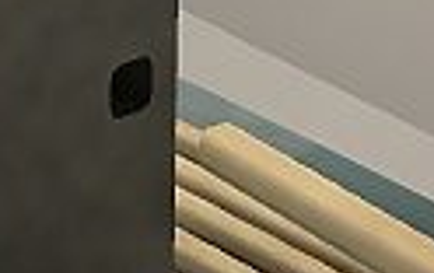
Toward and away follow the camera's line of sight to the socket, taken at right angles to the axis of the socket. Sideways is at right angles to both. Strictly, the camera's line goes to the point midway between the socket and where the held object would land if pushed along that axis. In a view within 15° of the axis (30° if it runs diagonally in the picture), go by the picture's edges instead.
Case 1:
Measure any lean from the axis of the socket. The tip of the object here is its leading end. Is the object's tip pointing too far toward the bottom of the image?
No
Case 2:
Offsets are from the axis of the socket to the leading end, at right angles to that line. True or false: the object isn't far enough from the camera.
True
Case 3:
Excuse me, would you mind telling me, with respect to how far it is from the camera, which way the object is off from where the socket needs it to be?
Too near the camera
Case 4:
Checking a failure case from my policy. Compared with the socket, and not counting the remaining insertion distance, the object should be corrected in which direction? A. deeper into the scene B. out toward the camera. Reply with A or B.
A
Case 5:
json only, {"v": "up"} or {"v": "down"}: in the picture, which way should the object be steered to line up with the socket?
{"v": "up"}
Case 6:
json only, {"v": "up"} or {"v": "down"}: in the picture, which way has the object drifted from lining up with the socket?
{"v": "down"}
